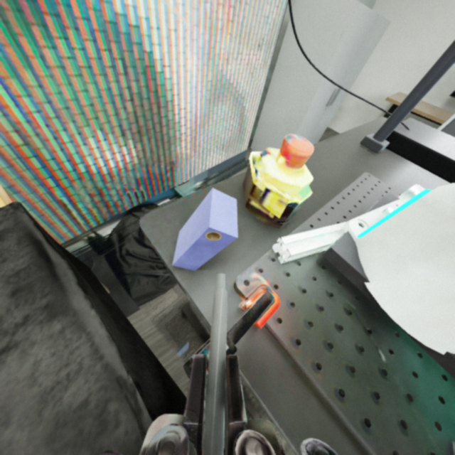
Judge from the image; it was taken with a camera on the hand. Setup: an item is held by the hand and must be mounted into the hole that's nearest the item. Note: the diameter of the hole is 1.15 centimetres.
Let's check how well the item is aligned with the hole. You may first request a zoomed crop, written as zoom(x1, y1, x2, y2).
zoom(150, 210, 280, 340)
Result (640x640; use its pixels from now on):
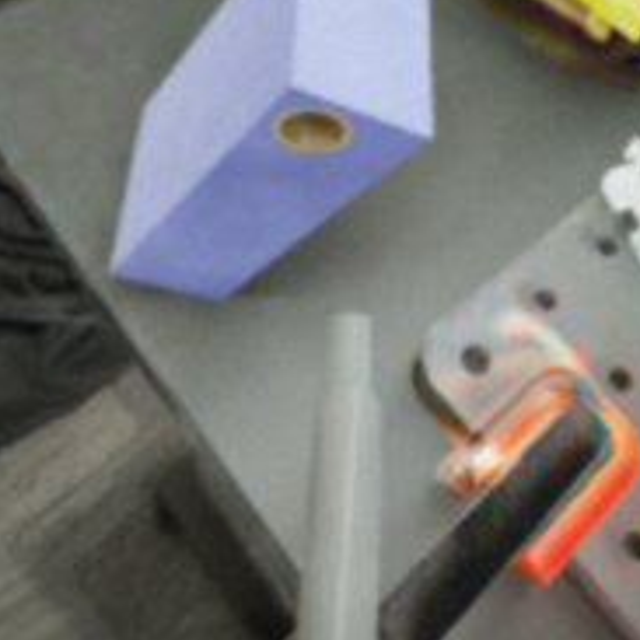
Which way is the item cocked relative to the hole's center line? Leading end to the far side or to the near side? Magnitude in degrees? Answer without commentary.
0 degrees
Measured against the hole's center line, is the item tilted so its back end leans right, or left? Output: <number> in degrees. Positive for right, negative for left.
-1
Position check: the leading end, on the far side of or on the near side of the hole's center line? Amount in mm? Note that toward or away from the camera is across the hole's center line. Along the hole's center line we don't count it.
2 mm to the far side
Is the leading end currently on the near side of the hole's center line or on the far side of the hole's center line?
Far side
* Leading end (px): (351, 320)
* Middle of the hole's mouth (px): (312, 130)
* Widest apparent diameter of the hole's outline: 66 px
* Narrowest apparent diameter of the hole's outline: 36 px
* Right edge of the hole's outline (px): (345, 132)
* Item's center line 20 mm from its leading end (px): (344, 456)
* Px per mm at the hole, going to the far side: 3.1
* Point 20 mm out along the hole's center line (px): (305, 233)
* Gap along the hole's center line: 34 mm
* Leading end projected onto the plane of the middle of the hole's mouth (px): (357, 138)
